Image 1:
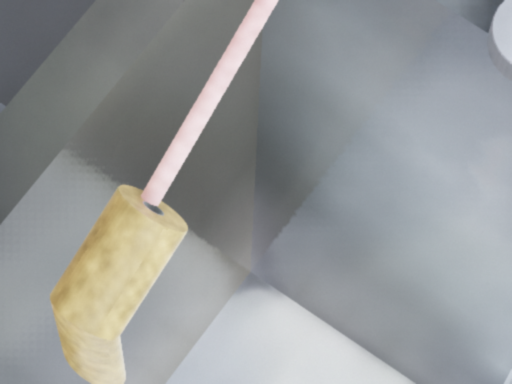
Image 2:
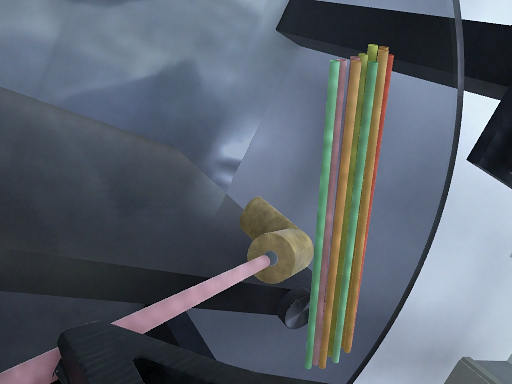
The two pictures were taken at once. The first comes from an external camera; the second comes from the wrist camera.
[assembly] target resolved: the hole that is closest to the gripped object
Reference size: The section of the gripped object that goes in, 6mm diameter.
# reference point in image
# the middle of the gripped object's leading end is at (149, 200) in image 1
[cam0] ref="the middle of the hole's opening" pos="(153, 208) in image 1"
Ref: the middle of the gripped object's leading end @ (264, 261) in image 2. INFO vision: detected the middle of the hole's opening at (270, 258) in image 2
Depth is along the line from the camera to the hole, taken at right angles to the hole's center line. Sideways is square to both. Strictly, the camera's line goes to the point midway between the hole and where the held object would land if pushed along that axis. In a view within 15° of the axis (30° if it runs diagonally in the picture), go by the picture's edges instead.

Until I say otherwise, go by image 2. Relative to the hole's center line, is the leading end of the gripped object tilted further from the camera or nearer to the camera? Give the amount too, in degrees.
Nearer, 1.2 degrees
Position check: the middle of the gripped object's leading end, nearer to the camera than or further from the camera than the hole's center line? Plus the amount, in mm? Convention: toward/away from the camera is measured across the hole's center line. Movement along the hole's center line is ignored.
Further, 3.2 mm
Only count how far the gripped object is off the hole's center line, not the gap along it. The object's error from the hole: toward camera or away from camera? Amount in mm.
Away from camera, 3.2 mm.
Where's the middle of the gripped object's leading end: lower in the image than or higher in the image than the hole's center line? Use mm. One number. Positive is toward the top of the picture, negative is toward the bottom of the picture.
-0.3
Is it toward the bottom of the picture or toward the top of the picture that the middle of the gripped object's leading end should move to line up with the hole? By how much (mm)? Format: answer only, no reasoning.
Up, 0.3 mm
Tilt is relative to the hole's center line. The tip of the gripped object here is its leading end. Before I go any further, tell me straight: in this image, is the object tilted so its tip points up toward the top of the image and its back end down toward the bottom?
Yes
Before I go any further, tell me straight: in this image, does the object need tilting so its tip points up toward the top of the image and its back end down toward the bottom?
No
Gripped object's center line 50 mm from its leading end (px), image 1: (234, 55)
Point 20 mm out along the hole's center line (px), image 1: (189, 152)
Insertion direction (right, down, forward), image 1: [-0.53, 0.82, 0.23]
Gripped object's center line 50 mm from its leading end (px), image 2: (219, 283)
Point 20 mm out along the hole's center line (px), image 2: (256, 263)
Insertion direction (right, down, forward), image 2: [0.34, 0.02, 0.94]
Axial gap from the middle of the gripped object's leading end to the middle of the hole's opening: 0.6 mm
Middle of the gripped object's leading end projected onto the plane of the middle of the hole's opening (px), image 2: (264, 261)
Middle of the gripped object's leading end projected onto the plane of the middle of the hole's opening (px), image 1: (148, 202)
